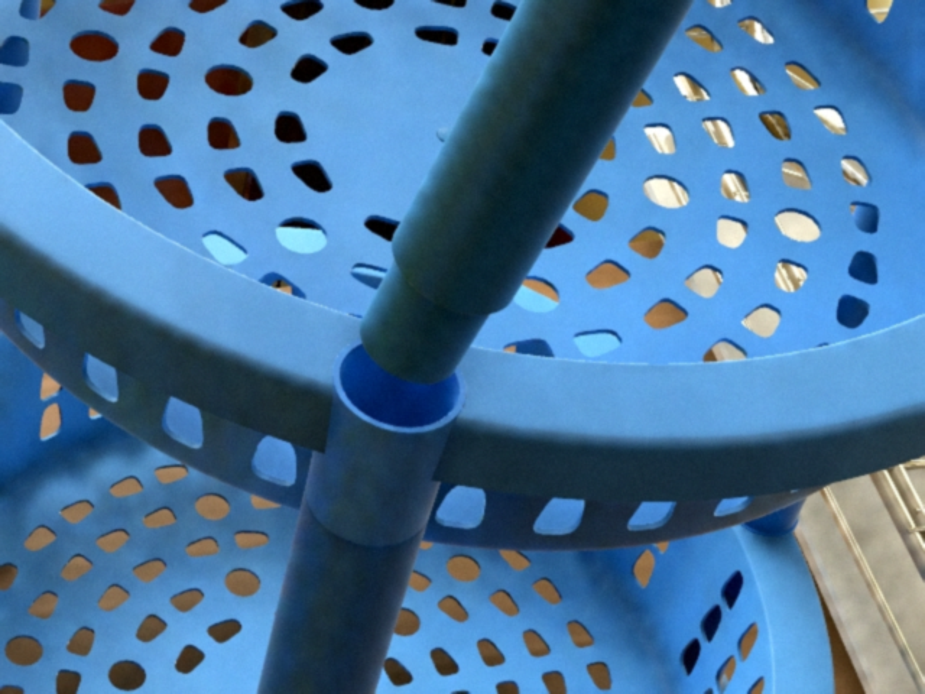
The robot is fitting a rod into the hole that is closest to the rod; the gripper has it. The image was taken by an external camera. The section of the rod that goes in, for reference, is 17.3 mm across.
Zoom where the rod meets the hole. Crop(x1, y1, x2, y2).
crop(180, 40, 620, 480)
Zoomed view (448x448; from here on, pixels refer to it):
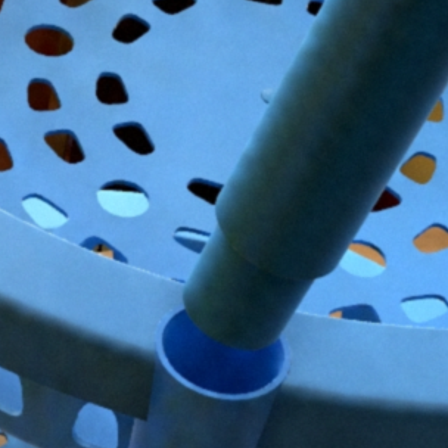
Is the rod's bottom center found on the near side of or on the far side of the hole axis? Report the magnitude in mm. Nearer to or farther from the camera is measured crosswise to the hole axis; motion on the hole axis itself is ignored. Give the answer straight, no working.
0 mm
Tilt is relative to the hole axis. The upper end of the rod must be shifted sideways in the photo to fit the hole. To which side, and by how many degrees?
Left, 12°
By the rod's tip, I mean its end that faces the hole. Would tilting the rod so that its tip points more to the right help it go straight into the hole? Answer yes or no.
yes
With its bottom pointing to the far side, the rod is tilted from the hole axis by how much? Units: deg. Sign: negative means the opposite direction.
-6
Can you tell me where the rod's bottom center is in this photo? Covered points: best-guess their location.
(230, 312)
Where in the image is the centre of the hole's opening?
(223, 347)
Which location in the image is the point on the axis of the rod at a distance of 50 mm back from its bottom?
(366, 77)
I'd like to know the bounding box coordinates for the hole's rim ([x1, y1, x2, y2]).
[164, 304, 282, 393]
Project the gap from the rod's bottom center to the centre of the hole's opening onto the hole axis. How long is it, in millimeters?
8 mm
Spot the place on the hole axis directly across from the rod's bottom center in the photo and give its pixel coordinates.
(232, 313)
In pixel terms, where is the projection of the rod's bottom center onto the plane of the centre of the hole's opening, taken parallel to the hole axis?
(221, 346)
